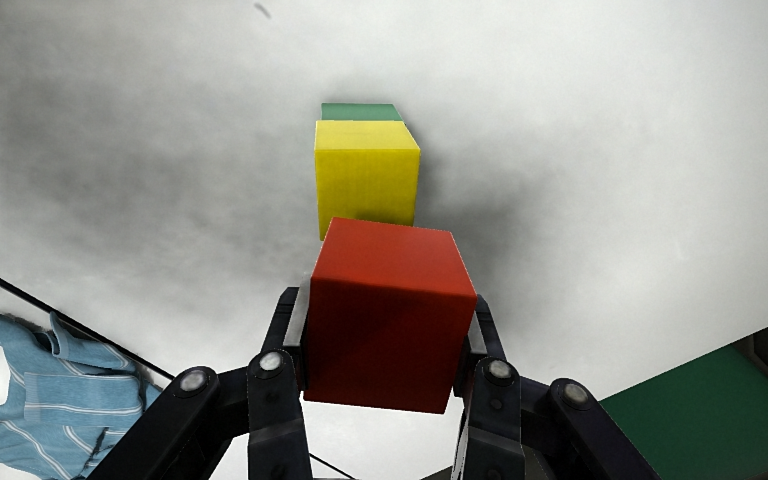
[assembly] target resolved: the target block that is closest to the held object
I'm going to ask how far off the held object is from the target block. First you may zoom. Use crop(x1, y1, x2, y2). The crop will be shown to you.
crop(160, 50, 580, 470)
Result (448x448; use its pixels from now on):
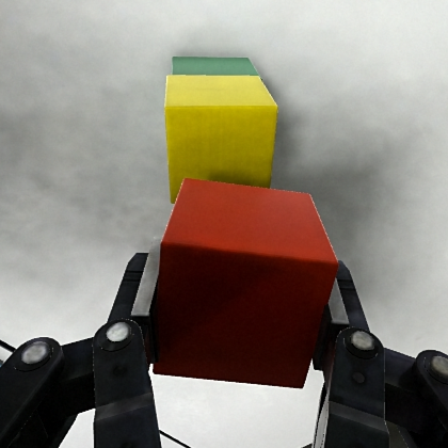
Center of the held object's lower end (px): (239, 240)
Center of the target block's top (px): (221, 158)
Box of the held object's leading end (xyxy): [174, 176, 310, 295]
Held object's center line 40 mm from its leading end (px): (239, 303)
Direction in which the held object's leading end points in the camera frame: [0.00, -0.42, 0.91]
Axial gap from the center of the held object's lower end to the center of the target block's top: 38 mm
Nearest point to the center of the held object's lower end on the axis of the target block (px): (231, 202)
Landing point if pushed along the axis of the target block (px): (228, 192)

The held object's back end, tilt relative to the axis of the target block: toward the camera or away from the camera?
Toward

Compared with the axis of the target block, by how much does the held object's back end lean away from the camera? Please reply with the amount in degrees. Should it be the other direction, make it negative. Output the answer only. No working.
-10

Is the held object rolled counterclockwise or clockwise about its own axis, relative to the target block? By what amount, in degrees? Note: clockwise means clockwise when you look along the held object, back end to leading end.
Clockwise, 6 deg

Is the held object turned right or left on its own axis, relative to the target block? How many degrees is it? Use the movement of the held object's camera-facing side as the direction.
Right, 6 deg

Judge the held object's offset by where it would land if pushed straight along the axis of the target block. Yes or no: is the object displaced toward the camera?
No

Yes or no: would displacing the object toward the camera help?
Yes

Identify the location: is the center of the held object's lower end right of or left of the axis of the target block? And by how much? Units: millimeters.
0 mm

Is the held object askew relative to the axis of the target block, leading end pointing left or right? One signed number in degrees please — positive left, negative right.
-6

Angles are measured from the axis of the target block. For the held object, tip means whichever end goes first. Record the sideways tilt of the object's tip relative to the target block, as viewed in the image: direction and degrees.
Right, 6°
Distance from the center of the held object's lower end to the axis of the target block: 19 mm
